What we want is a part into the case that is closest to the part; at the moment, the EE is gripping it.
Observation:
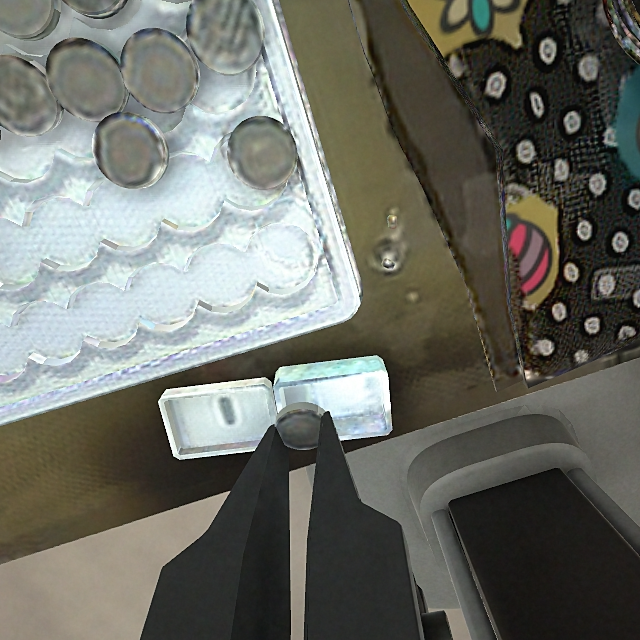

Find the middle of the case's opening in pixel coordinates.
(334, 409)
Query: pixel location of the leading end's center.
(302, 420)
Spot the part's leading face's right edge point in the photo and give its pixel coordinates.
(330, 419)
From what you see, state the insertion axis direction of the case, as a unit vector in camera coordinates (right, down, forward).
[-0.02, -0.34, 0.94]
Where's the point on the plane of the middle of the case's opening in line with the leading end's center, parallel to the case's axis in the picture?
(303, 389)
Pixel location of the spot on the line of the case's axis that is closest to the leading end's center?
(336, 441)
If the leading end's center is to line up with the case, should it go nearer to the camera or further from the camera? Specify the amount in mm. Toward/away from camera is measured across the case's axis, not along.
Further, 5.6 mm
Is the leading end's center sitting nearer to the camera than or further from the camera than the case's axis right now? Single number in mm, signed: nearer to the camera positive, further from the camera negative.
5.6
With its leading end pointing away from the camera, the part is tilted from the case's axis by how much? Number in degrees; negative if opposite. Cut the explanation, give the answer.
-12
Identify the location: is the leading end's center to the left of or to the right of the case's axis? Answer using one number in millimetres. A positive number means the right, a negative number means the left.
-7.0
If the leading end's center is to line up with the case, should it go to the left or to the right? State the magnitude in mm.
Right, 7.0 mm
